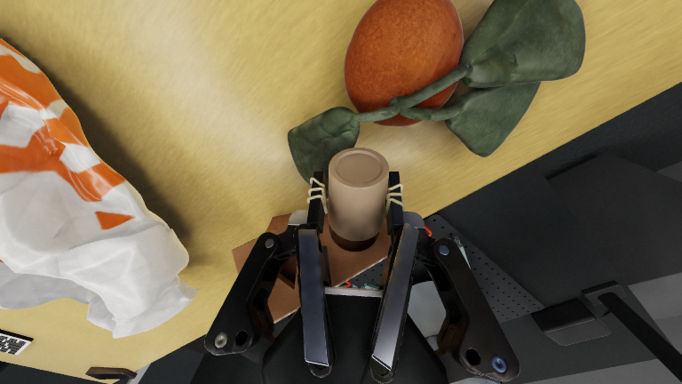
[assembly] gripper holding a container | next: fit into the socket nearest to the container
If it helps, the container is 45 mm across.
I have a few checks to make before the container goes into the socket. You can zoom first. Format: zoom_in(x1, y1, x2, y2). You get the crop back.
zoom_in(290, 140, 430, 280)
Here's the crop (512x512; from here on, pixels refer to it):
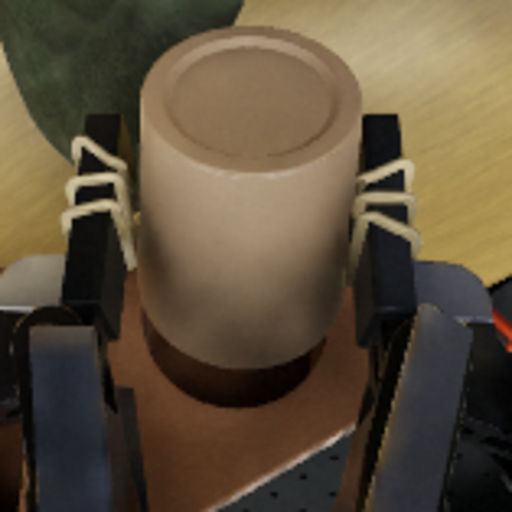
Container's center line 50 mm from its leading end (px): (249, 108)
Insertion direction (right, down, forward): [0.02, 0.43, 0.90]
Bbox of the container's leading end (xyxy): [138, 196, 345, 369]
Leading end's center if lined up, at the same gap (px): (238, 283)
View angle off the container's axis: 33°
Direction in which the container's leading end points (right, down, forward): [0.03, 0.64, 0.76]
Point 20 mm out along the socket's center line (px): (238, 287)
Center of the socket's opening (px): (234, 312)
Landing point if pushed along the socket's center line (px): (236, 305)
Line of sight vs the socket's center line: 16°
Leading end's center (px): (240, 275)
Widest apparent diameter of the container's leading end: 207 px
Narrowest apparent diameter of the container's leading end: 173 px
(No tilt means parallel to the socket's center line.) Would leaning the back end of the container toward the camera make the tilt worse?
No
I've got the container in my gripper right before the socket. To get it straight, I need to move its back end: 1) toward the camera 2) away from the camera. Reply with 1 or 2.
1
